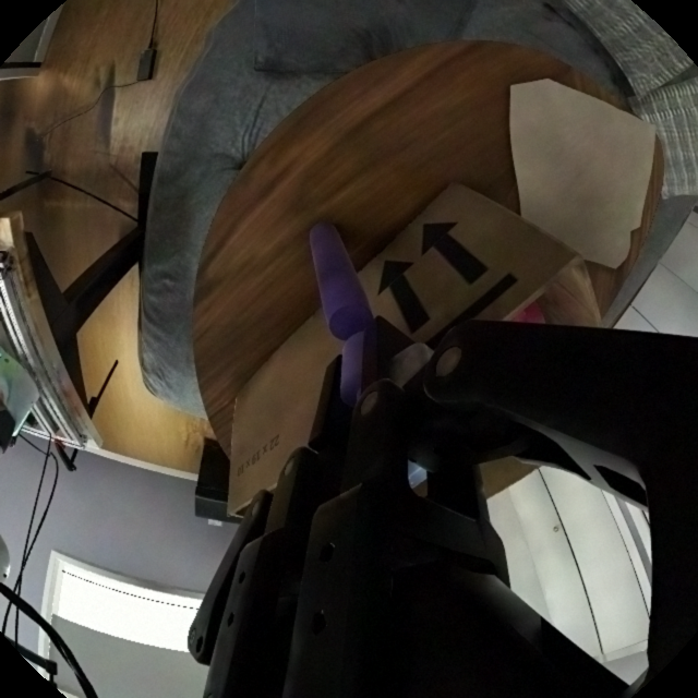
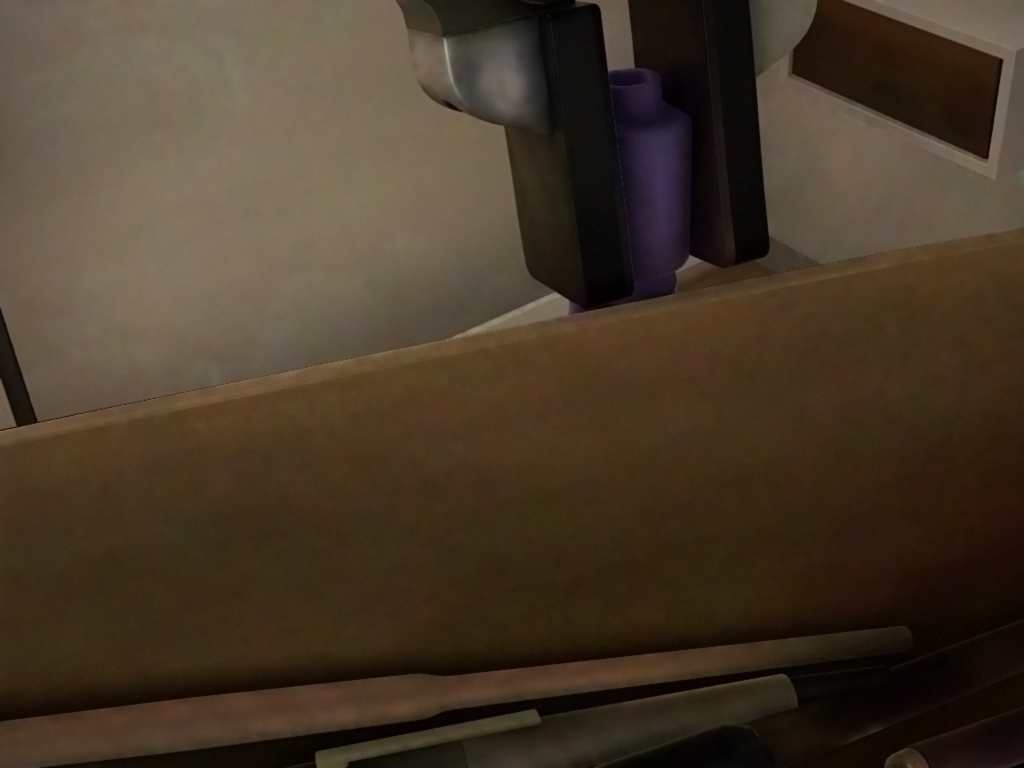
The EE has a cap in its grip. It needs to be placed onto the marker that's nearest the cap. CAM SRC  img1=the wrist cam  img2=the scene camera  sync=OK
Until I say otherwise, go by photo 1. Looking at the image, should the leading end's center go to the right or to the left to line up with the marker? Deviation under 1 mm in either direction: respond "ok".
left
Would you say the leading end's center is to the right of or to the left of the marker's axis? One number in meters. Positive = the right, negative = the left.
0.0024
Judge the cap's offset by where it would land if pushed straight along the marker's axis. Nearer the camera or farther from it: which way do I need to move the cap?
Nearer the camera.
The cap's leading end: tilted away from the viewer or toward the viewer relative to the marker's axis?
away
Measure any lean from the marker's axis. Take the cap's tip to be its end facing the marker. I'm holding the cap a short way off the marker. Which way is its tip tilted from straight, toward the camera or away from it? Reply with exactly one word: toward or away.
away
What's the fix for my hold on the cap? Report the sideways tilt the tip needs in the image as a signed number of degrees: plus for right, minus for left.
-6°
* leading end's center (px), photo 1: [366, 349]
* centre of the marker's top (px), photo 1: [351, 323]
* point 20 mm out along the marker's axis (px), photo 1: [362, 364]
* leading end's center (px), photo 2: [633, 258]
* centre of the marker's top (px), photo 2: [624, 275]
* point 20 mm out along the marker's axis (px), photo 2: [628, 154]
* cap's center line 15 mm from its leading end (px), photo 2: [628, 157]
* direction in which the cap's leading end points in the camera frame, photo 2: [0.09, 0.86, 0.50]
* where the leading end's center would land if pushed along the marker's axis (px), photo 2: [631, 302]
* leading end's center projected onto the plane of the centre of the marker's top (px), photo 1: [362, 335]
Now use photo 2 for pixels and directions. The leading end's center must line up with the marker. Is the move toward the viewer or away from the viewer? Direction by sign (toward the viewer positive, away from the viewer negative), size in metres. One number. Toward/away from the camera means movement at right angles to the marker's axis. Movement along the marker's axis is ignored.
-0.0068
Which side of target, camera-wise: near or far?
Near.
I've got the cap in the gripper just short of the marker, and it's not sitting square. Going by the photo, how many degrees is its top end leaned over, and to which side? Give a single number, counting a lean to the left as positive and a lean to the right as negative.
5°
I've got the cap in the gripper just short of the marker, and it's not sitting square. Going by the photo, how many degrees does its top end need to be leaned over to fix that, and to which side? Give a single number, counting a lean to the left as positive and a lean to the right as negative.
-5°
